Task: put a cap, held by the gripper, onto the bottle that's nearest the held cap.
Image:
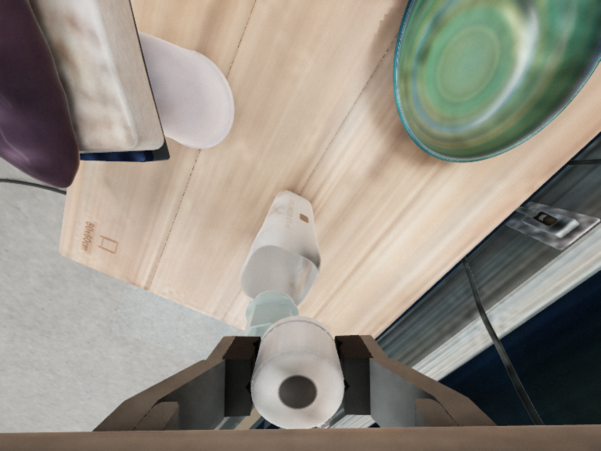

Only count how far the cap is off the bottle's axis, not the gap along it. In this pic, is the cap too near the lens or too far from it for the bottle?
Too near

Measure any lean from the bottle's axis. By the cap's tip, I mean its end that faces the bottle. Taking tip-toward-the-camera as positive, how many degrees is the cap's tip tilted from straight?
-13.8 degrees

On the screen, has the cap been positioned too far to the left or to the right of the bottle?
It has been positioned too far to the right.
